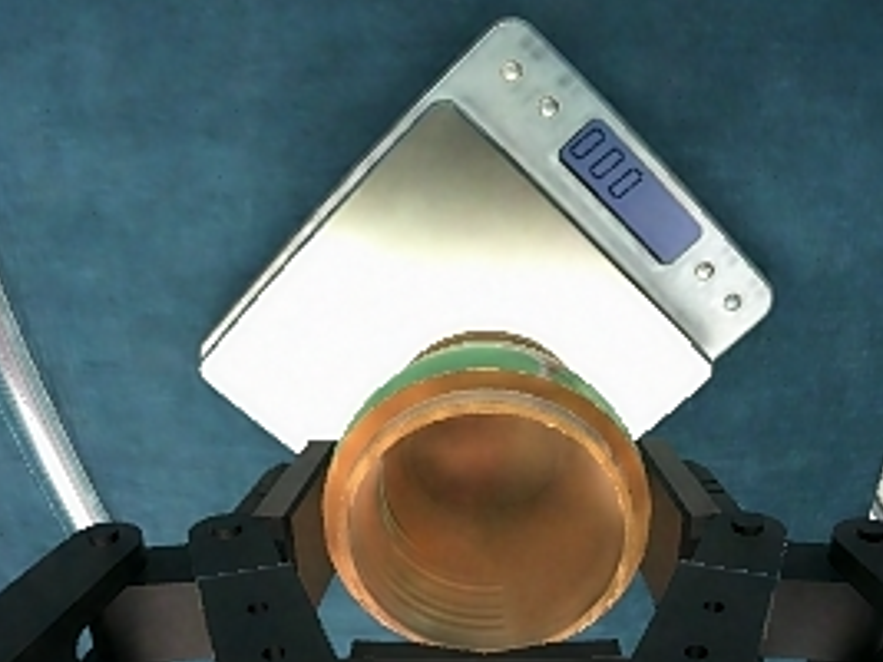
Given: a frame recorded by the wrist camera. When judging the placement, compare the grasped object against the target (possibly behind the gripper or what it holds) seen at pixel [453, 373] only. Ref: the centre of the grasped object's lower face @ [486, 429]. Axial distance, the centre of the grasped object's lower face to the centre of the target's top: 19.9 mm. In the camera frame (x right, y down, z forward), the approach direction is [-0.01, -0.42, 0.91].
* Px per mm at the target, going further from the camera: 3.5
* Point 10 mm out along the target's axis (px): [452, 393]
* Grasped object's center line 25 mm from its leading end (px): [486, 475]
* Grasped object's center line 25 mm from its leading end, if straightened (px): [487, 494]
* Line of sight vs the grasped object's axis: 22°
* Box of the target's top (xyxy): [189, 91, 722, 578]
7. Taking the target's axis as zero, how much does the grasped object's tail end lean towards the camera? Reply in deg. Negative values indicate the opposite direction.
10
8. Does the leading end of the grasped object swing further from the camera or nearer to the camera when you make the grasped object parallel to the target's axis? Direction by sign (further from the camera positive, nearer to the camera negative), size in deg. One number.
-10
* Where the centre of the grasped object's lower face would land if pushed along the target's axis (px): [485, 387]
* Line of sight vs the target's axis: 28°
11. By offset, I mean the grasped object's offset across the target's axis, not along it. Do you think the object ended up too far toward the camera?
No
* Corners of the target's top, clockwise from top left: [442, 91], [722, 371], [463, 578], [189, 371]
